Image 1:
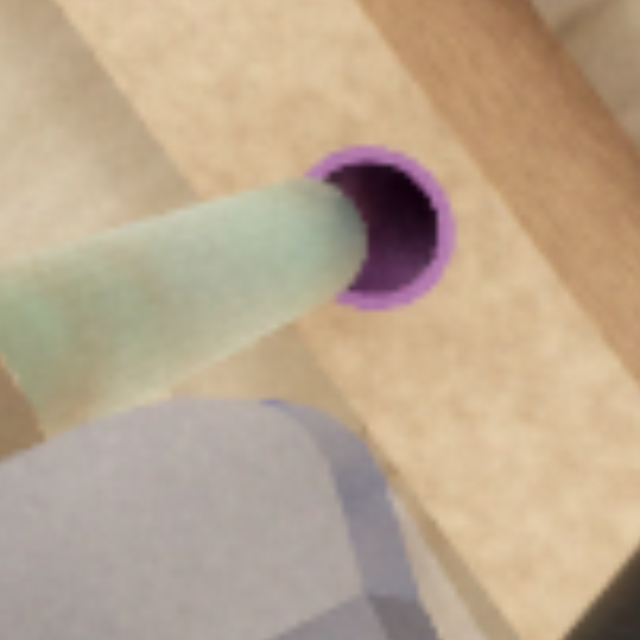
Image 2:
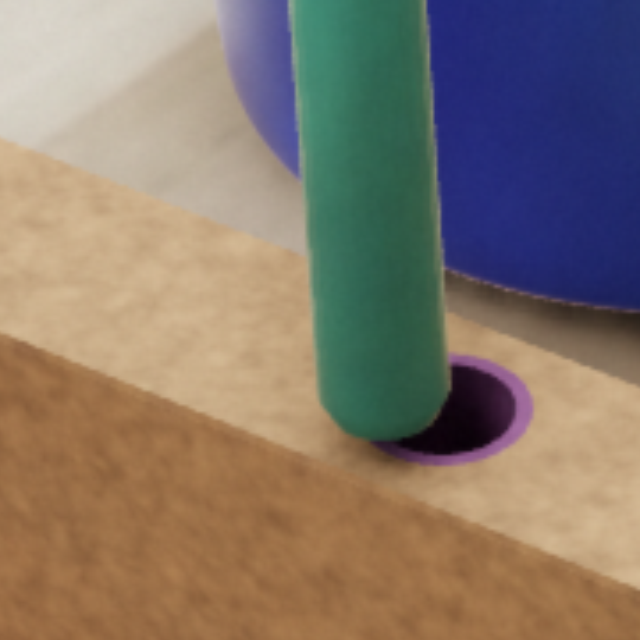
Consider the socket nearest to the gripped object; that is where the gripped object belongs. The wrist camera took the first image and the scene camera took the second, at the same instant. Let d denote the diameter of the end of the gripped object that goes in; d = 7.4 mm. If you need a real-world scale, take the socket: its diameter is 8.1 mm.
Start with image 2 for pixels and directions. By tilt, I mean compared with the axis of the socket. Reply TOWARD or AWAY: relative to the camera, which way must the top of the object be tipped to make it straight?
TOWARD

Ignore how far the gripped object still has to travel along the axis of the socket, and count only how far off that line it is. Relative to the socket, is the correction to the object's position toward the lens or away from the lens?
Away from the lens

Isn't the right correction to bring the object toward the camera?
No

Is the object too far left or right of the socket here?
left

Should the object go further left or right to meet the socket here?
right

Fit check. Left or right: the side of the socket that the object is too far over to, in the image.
Left

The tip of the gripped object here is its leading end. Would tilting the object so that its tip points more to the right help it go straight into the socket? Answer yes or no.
no

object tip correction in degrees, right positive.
-2

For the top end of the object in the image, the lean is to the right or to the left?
left
